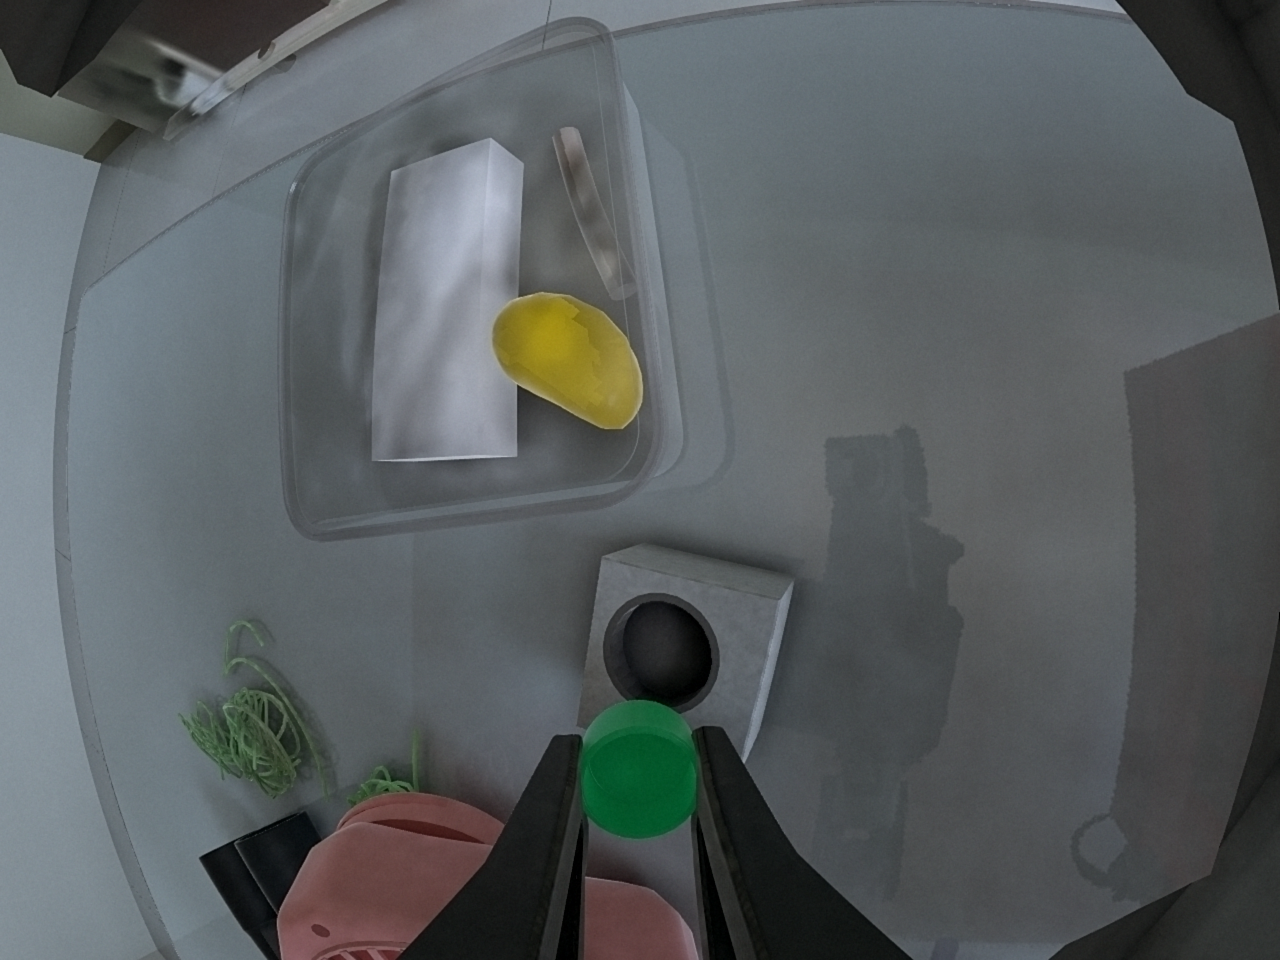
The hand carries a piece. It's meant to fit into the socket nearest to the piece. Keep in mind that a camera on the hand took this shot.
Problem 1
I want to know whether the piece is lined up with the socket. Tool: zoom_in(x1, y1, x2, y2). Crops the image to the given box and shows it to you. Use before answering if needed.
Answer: zoom_in(520, 530, 850, 860)
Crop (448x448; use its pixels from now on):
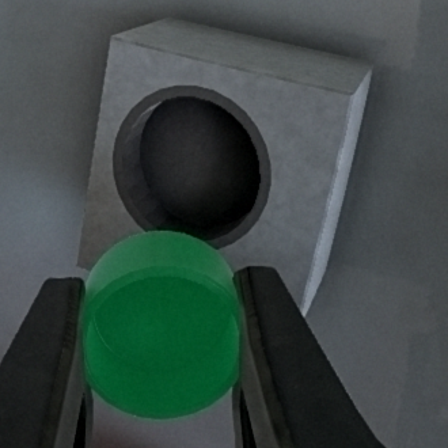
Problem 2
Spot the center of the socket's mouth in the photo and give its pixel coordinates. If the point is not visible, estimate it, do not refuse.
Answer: [189, 171]
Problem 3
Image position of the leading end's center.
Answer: [160, 304]
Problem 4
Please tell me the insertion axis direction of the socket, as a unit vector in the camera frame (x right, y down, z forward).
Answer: [0.36, -0.02, 0.93]
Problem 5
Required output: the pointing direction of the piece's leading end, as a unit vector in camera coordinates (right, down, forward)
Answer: [-0.02, 0.00, 1.00]
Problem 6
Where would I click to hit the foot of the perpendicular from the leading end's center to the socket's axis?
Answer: [130, 221]
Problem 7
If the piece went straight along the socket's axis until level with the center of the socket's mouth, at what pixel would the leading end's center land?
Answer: [214, 241]
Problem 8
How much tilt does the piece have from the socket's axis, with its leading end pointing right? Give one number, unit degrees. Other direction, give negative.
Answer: -22
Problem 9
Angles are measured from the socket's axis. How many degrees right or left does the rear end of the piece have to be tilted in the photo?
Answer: 22° left.
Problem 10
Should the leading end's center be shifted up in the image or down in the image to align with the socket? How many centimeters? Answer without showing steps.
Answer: up, 1.15 cm
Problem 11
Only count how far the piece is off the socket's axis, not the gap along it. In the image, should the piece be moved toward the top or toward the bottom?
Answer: Top
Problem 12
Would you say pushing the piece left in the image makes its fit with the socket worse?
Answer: No
